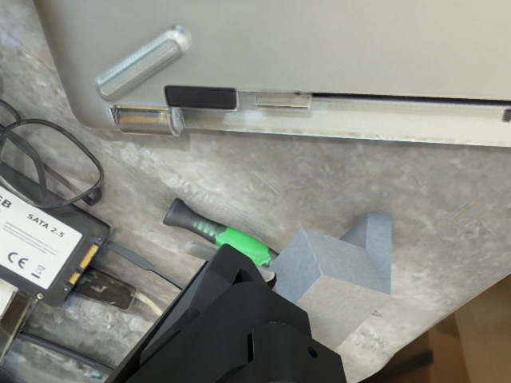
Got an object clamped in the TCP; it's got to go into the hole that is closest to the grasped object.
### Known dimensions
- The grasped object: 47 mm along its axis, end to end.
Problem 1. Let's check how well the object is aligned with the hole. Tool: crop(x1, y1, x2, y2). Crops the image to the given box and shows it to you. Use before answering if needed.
crop(230, 230, 330, 330)
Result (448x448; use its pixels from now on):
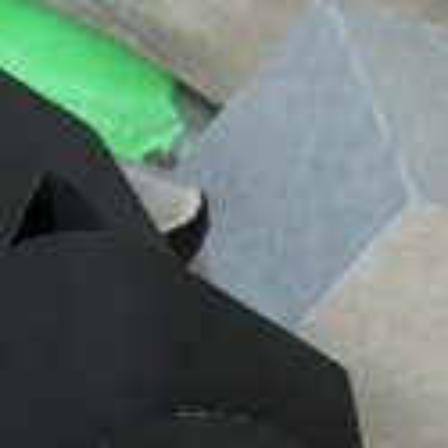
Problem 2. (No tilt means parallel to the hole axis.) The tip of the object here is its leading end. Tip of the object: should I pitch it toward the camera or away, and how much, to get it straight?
Toward, 10°
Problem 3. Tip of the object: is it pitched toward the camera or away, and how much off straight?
Away, 10°
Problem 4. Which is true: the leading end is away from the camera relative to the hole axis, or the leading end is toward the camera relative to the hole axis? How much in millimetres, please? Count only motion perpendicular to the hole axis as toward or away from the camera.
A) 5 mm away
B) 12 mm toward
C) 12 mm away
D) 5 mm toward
D
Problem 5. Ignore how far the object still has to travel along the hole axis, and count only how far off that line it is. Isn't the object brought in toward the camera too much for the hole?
Yes
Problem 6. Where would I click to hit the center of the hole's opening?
[179, 245]
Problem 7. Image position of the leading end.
[192, 215]
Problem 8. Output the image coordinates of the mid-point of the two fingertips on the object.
[1, 129]
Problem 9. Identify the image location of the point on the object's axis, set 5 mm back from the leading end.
[156, 201]
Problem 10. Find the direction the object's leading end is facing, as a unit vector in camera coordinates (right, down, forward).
[0.71, 0.36, 0.61]
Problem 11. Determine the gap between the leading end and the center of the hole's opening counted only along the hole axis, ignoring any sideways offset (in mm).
3
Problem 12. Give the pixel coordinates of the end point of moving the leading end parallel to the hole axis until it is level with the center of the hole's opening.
[214, 221]
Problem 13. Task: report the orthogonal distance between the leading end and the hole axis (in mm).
6
